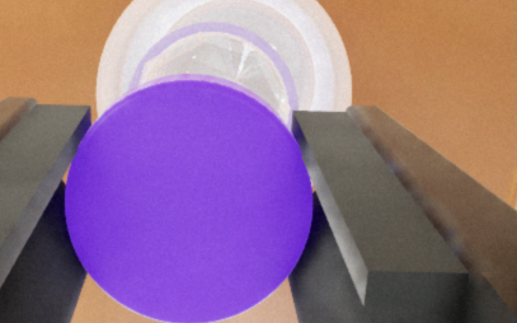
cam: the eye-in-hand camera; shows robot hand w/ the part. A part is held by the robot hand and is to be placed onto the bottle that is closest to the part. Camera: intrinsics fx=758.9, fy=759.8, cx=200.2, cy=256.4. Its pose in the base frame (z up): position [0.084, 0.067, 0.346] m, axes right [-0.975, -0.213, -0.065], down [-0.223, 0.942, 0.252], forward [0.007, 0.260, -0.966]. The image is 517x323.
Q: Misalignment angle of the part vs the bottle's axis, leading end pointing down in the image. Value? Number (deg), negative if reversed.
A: 0

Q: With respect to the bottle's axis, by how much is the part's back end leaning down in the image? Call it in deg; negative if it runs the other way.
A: 0

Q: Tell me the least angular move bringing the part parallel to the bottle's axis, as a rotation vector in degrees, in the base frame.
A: [-1, 3, 0]

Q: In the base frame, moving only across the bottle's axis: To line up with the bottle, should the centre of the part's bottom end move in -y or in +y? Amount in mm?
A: -y, 9.0 mm

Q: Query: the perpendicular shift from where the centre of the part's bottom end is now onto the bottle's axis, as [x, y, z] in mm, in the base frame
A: [0.6, -9.0, 0.0]

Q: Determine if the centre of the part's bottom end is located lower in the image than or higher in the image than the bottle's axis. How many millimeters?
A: lower, 8.9 mm

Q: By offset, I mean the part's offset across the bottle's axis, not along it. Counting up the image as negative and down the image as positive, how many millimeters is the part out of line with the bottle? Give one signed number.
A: +8.9 mm

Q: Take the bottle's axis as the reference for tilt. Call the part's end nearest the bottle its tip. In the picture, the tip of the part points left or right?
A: left

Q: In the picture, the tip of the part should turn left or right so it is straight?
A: right
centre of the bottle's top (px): (208, 116)
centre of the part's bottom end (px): (190, 192)
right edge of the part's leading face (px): (306, 192)
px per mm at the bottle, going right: 5.9
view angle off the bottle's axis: 5°
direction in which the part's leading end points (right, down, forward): [0.00, -0.26, 0.97]

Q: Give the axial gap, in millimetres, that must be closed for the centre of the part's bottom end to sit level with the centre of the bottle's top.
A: Hard to tell from nearly end-on: roughly 14 to 29 mm. A side view would settle it.
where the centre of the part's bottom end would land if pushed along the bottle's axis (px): (201, 168)
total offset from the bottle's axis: 9.0 mm
